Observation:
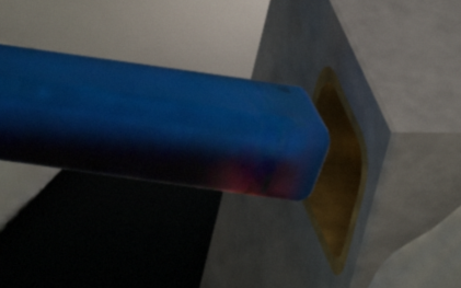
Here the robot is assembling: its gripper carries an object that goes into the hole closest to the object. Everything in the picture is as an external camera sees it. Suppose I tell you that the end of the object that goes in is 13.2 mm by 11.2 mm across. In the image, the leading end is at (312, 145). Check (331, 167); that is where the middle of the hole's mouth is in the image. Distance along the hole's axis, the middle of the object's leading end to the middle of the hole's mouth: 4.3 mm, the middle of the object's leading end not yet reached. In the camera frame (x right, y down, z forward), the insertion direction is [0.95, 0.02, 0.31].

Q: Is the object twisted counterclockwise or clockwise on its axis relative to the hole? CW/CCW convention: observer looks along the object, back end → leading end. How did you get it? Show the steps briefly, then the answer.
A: Across its leading end, its midline runs from (298, 180) to (326, 108)
Matched to the hole, that would run from (297, 178) to (327, 111)
So it's rolled about 6° counterclockwise
=> Counterclockwise
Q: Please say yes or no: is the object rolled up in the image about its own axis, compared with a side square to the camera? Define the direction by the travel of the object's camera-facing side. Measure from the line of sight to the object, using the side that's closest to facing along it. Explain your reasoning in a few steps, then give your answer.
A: Across its leading end, its midline runs from (298, 180) to (326, 108)
Square to the camera, that would run from (306, 187) to (318, 103)
So it's rolled about 28° down in the image
=> No
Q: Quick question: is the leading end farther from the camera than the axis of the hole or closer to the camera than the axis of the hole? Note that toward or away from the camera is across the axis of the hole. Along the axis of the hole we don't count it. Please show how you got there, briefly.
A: Leading end at (312, 145), hole at (331, 167)
Gap along the axis ≈ 4.3 mm
Pushed straight in, it lands at (344, 145)
Its miss has a component of 12.3 px closer to the camera
Scale that way ≈ 2.71 px/mm
Offset = 12.3 / 2.71 = 4.5 mm
=> Closer
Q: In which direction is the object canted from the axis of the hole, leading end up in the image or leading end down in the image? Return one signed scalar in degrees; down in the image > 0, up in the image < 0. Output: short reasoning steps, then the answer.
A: Leading end at (312, 145)
30 mm back along its center line: (93, 114)
If it were straight, that would be at (81, 143)
The difference has a component of 28.2 px up in the image
At about 8.18 px/mm, that's 28.2 / 8.18 = 3.4 mm
Its back end leans asin(3.4 / 30) = 7° that way, so its leading end points down in the image
=> 7
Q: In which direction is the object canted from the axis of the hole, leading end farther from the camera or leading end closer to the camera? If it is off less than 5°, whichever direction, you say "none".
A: Farther
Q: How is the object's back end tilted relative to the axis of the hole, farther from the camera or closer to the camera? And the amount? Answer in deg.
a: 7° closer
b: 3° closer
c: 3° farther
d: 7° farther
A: a
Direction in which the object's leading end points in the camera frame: [0.90, 0.13, 0.42]
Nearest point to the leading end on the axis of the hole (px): (299, 167)
